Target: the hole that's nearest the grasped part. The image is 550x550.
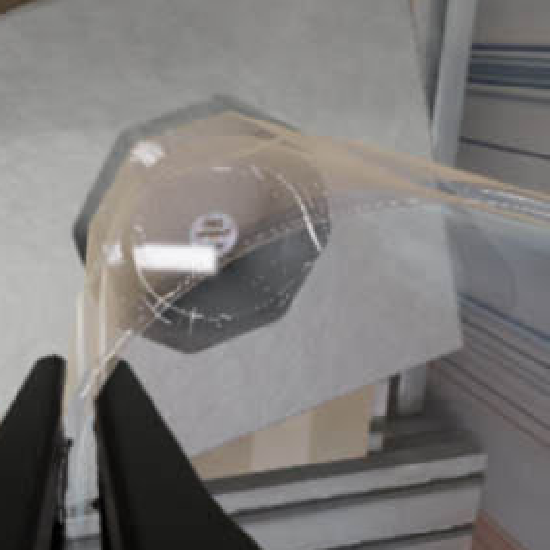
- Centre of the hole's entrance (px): (206, 231)
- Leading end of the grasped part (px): (210, 229)
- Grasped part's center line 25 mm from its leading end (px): (237, 271)
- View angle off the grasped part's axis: 26°
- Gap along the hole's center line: 8.2 mm
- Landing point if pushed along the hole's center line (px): (198, 220)
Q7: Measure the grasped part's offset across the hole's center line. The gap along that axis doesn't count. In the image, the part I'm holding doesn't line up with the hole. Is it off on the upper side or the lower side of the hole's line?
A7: upper
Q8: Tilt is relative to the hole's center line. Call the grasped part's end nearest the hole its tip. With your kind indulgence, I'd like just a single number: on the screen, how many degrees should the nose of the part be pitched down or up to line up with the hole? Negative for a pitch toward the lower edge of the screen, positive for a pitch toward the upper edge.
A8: -3°
